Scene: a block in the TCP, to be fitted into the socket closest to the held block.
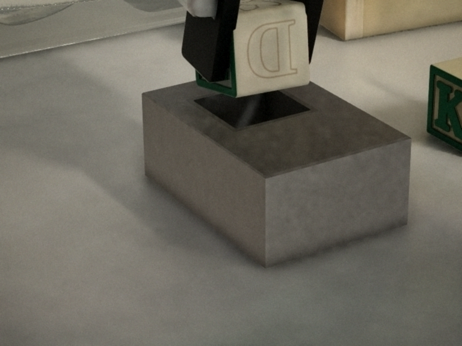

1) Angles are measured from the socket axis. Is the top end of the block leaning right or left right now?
Left
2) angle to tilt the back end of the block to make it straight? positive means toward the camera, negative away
+10°
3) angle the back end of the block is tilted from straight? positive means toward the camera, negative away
-10°
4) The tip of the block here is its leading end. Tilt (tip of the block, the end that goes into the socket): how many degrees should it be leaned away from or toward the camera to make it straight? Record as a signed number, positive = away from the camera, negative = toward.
10°
